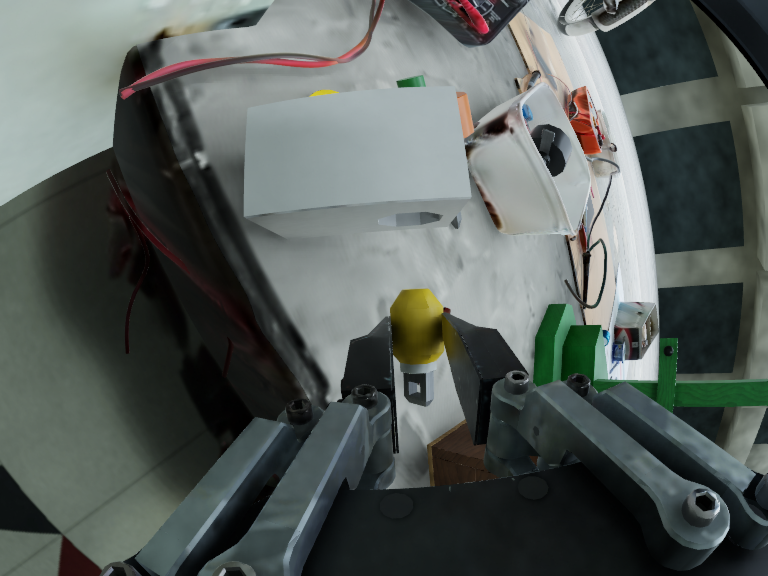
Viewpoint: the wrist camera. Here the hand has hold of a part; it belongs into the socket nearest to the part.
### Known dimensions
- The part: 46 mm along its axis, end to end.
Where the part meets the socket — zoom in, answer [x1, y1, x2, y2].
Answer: [270, 150, 610, 490]
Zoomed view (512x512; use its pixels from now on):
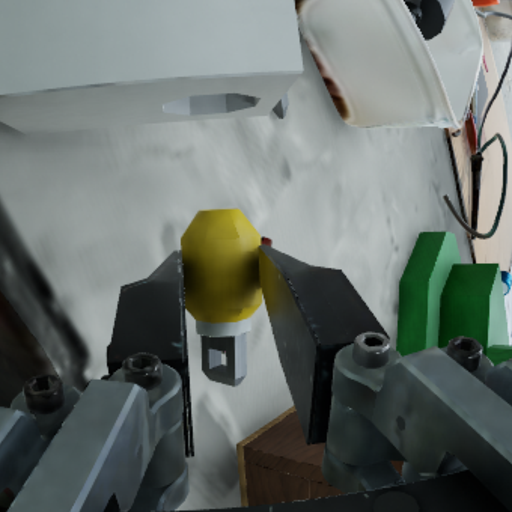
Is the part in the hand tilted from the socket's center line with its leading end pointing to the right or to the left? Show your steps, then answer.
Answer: Leading end at [218, 209]
30 mm back along its center line: [222, 323]
If it were straight, that would be at [226, 324]
The difference has a component of 3.3 px to the left
At about 3.84 px/mm, that's 3.3 / 3.84 = 0.9 mm
Its back end leans asin(0.9 / 30) = 2° that way, so its leading end points to the right
Final answer: right
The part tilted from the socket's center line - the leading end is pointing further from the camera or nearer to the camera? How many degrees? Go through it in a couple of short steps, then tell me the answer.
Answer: Leading end at [218, 209]
30 mm back along its center line: [222, 323]
If it were straight, that would be at [226, 324]
The difference has a component of 0.6 px further from the camera
At about 0.82 px/mm, that's 0.6 / 0.82 = 0.7 mm
Its back end leans asin(0.7 / 30) = 1° that way, so its leading end points nearer to the camera
Final answer: 1° nearer
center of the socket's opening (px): [210, 105]
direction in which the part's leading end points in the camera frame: [-0.04, -1.00, -0.01]
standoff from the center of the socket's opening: 27.4 mm
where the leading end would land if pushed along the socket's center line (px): [210, 103]
